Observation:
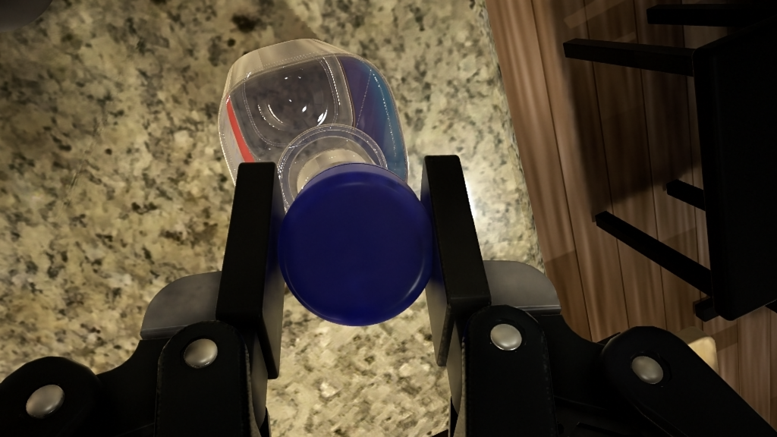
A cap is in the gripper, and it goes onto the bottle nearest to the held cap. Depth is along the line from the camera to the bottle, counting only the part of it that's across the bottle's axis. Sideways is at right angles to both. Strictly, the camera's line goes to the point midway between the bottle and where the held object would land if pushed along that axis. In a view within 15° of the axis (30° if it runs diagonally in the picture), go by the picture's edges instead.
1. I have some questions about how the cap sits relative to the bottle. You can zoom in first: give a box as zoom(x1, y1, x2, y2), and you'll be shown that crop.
zoom(230, 80, 440, 290)
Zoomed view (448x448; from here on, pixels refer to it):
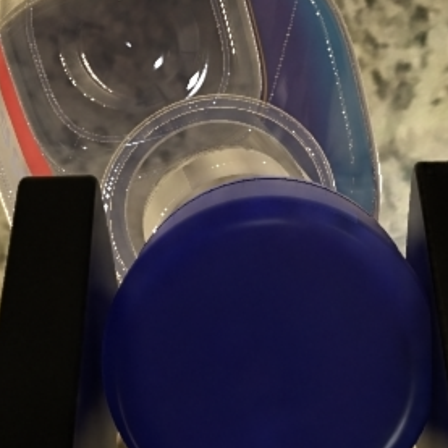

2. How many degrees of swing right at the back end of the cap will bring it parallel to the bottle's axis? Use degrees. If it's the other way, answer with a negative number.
4.6

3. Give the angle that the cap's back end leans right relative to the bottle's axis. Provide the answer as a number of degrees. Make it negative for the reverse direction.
-4.6

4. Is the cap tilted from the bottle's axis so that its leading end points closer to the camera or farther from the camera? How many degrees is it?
farther, 14.7°

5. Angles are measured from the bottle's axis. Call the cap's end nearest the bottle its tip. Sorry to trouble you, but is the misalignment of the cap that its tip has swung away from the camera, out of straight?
Yes

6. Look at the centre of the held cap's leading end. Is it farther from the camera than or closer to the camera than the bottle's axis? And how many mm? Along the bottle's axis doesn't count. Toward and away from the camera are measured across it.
closer, 0.5 mm

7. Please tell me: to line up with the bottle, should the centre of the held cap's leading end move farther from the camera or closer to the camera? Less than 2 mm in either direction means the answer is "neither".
neither

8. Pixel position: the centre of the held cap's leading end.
[271, 320]

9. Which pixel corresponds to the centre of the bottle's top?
[243, 259]

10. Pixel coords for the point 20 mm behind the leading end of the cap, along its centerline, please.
[272, 362]

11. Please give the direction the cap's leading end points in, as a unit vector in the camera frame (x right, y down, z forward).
[-0.06, -0.17, 0.98]

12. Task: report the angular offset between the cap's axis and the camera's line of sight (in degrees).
10.9°

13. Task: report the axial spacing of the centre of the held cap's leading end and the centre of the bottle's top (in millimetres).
20.8 mm

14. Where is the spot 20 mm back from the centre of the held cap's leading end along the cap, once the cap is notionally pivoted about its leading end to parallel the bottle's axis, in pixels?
[313, 402]

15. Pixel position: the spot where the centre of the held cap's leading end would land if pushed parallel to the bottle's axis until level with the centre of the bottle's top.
[238, 257]

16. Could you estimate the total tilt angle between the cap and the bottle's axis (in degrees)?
15.4°
